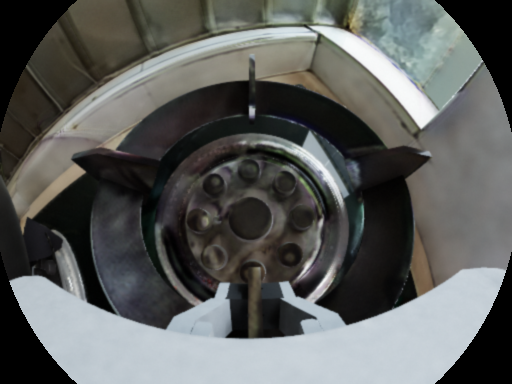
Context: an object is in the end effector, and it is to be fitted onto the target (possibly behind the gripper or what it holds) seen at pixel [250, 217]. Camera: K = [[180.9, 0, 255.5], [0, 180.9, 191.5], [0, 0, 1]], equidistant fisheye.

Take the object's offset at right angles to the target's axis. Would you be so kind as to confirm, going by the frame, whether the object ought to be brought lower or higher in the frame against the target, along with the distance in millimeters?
Lower, 8 mm
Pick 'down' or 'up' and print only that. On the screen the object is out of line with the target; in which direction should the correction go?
down
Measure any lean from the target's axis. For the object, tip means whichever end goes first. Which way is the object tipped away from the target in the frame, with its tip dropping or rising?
dropping
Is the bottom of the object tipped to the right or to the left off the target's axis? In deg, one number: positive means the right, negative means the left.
0
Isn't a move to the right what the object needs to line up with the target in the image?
No
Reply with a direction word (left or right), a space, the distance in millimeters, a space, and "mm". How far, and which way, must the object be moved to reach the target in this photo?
left 2 mm
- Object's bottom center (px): [252, 202]
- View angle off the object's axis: 26°
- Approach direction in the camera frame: [-0.01, 0.32, 0.95]
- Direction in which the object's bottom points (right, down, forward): [-0.02, 0.49, 0.87]
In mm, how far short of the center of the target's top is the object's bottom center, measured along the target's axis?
Unclear from nearly end-on: about 18 to 36 mm. A side view would settle it.
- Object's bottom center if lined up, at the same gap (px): [249, 212]
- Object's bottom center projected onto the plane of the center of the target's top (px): [252, 208]
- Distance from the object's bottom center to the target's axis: 9 mm
